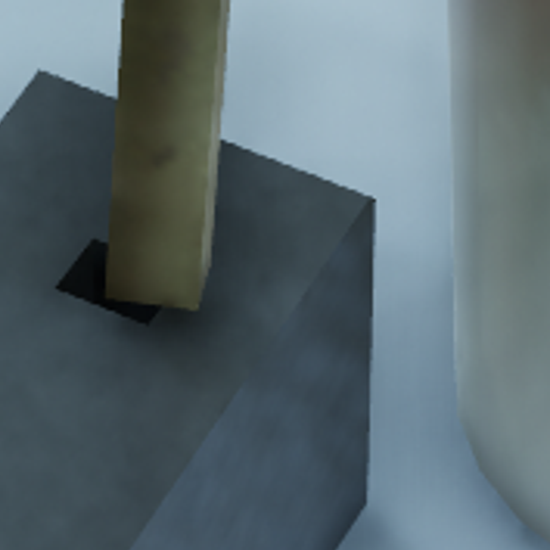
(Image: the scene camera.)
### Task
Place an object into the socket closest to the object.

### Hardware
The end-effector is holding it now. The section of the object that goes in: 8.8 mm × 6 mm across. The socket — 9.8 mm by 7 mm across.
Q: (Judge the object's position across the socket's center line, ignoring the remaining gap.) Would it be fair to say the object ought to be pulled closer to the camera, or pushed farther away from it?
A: pushed
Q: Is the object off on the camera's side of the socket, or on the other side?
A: the camera's side
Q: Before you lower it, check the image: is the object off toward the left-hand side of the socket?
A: No
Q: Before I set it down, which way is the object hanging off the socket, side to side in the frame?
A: Right
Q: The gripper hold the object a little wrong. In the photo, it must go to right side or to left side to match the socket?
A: Left side
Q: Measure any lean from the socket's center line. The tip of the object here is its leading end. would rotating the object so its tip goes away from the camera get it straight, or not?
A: yes
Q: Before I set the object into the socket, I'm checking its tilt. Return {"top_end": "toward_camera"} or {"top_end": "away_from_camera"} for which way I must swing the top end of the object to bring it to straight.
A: {"top_end": "toward_camera"}
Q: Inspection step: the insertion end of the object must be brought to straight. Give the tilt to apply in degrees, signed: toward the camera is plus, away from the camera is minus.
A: -3.9°
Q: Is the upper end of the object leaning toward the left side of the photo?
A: No
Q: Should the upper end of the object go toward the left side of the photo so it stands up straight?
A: Yes
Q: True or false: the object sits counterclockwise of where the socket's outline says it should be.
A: True.
